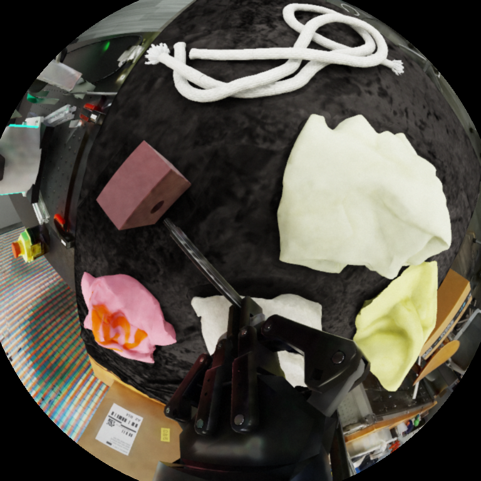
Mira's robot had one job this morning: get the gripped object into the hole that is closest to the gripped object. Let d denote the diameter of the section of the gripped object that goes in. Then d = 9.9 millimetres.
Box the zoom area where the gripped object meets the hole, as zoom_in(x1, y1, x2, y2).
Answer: zoom_in(110, 180, 210, 280)
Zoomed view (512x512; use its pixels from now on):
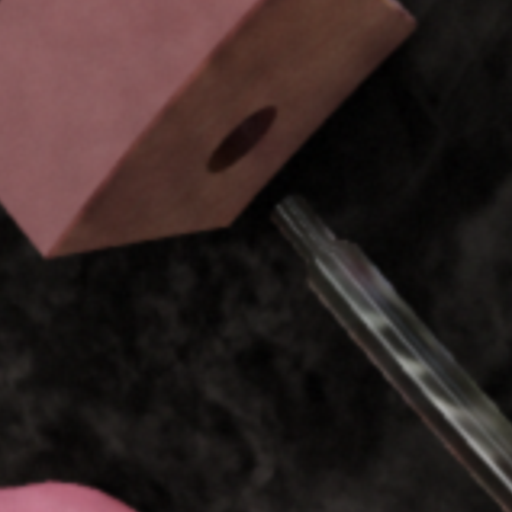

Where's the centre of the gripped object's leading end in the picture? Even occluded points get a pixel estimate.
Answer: (285, 205)

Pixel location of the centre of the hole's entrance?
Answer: (242, 140)

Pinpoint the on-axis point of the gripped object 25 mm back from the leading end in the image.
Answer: (378, 319)

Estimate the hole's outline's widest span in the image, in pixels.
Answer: 95

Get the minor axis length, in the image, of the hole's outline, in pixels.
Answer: 27

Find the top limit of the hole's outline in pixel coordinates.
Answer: (276, 107)

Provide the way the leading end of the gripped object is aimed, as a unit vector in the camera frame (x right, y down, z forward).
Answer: [-0.66, -0.75, -0.03]

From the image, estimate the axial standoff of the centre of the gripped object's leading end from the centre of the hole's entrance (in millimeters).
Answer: 13

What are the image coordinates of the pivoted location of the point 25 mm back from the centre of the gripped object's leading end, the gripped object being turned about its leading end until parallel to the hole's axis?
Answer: (388, 314)

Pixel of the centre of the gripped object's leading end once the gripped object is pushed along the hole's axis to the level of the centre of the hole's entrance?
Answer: (234, 150)

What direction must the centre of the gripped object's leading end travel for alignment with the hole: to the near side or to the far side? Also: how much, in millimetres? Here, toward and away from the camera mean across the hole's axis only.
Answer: 2 mm to the near side

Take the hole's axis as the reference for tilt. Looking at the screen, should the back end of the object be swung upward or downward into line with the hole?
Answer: upward

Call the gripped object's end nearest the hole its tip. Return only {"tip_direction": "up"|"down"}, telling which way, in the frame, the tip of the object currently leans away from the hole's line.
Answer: {"tip_direction": "up"}

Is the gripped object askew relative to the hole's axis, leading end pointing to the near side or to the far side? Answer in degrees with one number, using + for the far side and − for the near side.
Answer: 6
